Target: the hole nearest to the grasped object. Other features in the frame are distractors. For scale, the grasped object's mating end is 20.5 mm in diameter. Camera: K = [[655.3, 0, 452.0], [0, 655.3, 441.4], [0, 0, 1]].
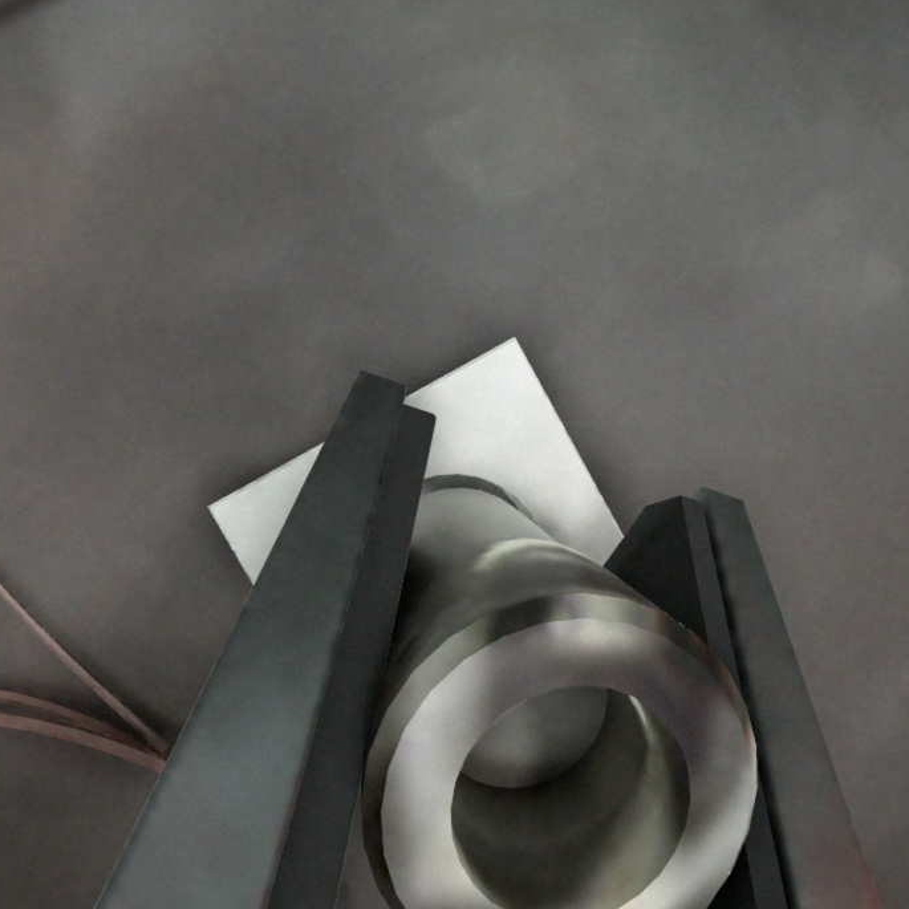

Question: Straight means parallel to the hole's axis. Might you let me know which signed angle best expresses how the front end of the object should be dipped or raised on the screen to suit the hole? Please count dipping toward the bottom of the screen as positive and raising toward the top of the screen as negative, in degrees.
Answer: +3.3°
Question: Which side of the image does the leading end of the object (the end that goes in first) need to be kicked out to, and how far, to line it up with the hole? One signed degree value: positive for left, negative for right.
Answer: -2.9°
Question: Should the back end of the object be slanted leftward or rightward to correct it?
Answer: It should be slanted leftward.
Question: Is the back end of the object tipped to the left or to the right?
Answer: right
